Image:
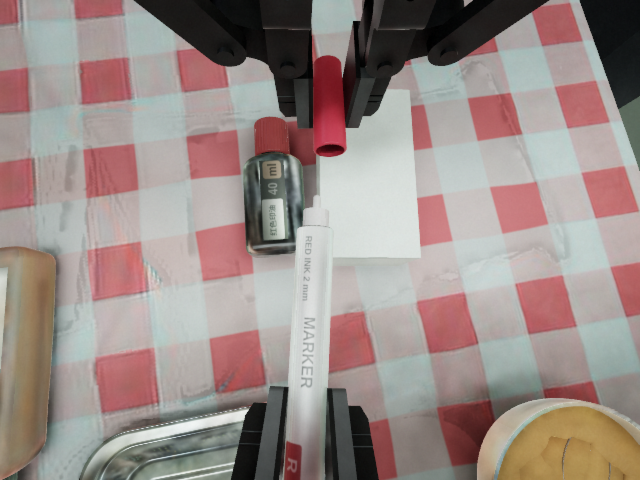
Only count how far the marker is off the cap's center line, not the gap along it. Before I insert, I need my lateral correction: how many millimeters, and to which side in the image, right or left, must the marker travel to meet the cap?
6.0 mm, right
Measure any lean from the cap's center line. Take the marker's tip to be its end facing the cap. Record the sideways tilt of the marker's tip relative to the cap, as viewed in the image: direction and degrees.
Right, 4°
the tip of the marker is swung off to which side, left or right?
right
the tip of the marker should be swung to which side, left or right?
left
